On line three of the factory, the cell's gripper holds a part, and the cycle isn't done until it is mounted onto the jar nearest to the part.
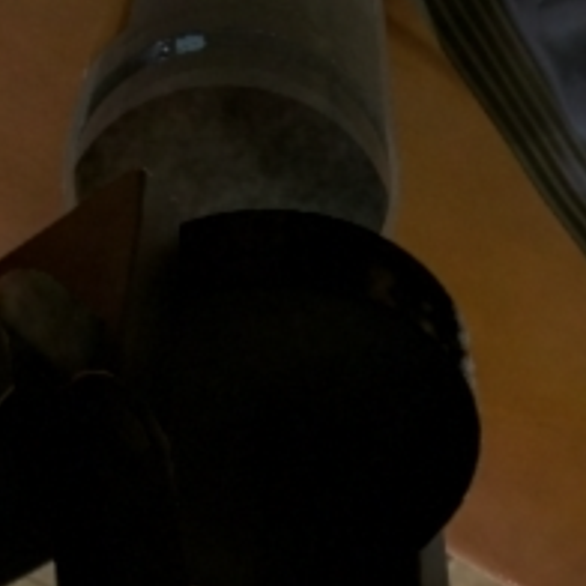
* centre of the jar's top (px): (231,207)
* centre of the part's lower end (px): (268,375)
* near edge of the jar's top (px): (238,65)
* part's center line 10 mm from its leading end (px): (268,437)
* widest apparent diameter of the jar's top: 301 px
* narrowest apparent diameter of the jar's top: 267 px
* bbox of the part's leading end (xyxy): [62, 206, 471, 520]
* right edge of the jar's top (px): (382,217)
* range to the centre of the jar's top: 20.0 cm
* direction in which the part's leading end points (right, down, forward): [-0.05, -0.62, 0.78]
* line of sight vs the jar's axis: 27°
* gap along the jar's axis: 27.5 mm
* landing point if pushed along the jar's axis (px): (272,254)
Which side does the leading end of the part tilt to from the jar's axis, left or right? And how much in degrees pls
left, 1°
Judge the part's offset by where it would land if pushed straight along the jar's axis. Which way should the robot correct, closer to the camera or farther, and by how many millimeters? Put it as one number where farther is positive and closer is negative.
-6.1 mm
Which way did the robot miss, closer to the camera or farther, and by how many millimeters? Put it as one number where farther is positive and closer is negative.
+6.1 mm
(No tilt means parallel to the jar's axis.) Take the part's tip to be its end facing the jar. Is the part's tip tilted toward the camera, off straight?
Yes.
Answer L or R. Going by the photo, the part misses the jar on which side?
R
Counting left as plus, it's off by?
-5.4 mm
